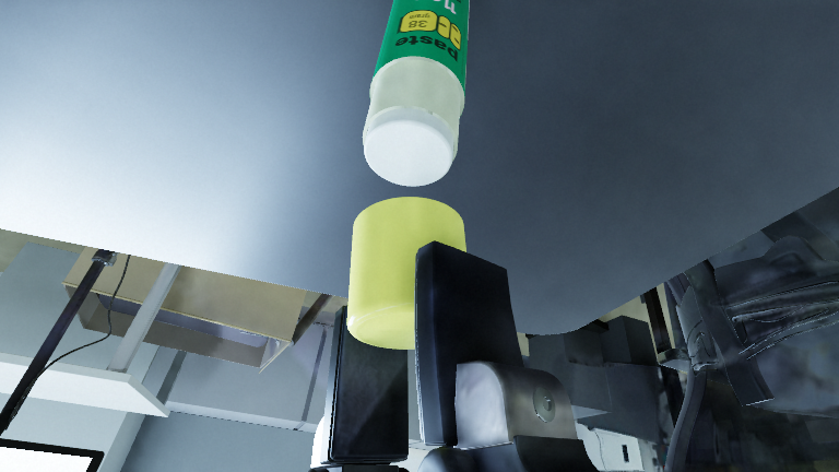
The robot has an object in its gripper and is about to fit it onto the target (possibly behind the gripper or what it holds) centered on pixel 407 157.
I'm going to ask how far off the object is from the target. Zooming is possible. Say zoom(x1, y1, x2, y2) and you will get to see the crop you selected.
zoom(230, 70, 560, 400)
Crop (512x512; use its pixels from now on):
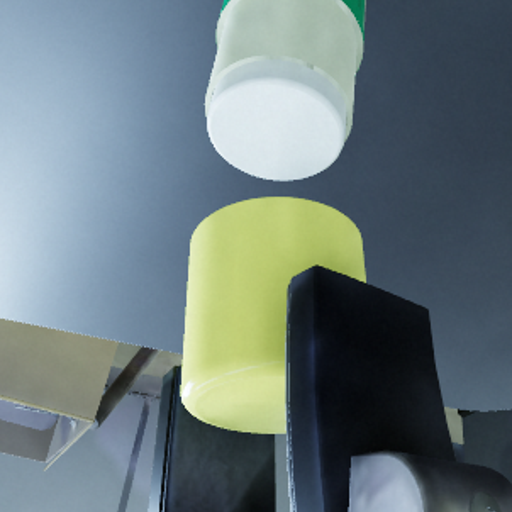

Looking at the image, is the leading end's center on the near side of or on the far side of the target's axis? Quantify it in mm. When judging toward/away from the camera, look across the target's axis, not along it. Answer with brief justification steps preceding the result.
Leading end at (276, 249), target at (275, 136)
Gap along the axis ≈ 15.7 mm
Pushed straight on, it lands at (285, 183)
Its miss has a component of 45.1 px to the far side
Scale that way ≈ 3.67 px/mm
Offset = 45.1 / 3.67 = 12.3 mm
Answer: Far side, 12.3 mm

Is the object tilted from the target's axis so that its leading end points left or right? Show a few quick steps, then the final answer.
Leading end at (276, 249)
20 mm back along its center line: (278, 351)
If it were straight, that would be at (262, 349)
The difference has a component of 15.7 px right
At about 6.14 px/mm, that's 15.7 / 6.14 = 2.6 mm
Its tail end leans asin(2.6 / 20) = 7° that way, so its leading end points left
Answer: Left

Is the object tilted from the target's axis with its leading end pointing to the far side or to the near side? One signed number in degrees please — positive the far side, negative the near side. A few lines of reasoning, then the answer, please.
Leading end at (276, 249)
20 mm back along its center line: (278, 351)
If it were straight, that would be at (262, 349)
The difference has a component of 0.4 px to the far side
At about 2.63 px/mm, that's 0.4 / 2.63 = 0.2 mm
Its tail end leans asin(0.2 / 20) = 1° that way, so its leading end points to the near side
Answer: -1
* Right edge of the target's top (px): (344, 147)
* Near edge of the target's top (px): (282, 80)
